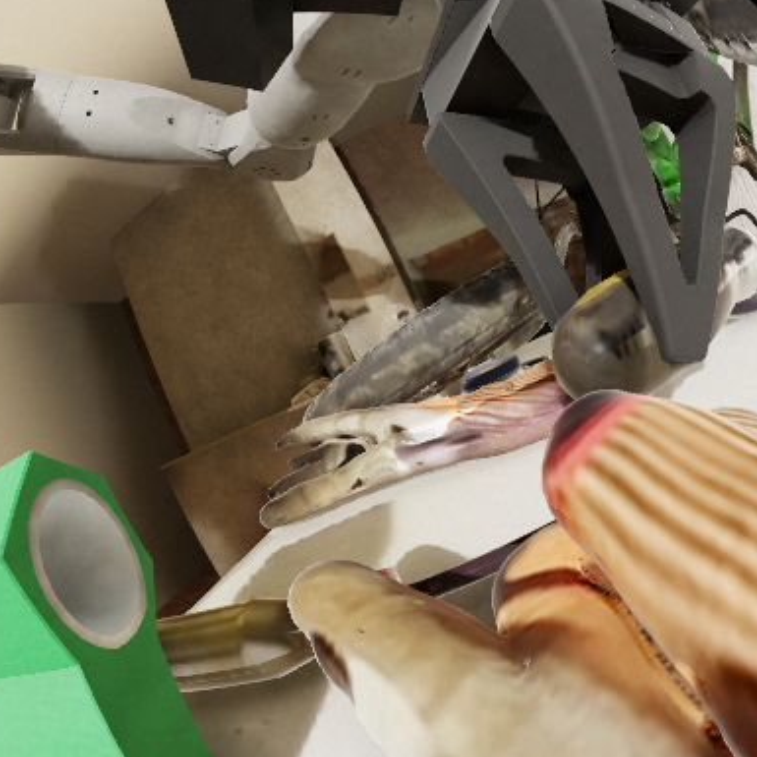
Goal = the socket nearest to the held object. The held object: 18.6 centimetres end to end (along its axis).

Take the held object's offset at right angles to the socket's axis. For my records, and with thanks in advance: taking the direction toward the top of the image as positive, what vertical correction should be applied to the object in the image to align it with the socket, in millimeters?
+5.7 mm
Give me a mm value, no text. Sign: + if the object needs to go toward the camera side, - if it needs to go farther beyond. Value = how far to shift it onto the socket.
3.3
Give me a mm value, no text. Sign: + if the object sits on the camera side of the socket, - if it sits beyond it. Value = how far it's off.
-3.3
